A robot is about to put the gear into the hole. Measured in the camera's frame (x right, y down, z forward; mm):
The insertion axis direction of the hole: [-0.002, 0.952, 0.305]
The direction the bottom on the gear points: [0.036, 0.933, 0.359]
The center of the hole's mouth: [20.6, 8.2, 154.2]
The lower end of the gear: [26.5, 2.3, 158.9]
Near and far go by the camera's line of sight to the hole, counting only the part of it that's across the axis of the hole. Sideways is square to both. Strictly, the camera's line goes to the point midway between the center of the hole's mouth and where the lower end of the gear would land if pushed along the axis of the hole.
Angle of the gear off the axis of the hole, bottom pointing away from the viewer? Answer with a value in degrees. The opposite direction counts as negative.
4
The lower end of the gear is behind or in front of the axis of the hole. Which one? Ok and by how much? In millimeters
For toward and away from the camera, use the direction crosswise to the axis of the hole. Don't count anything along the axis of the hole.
behind, 7.1 mm
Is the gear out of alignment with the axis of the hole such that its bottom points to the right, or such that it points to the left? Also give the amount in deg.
right, 2°
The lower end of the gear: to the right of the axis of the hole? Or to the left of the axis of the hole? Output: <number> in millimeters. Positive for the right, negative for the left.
4.8
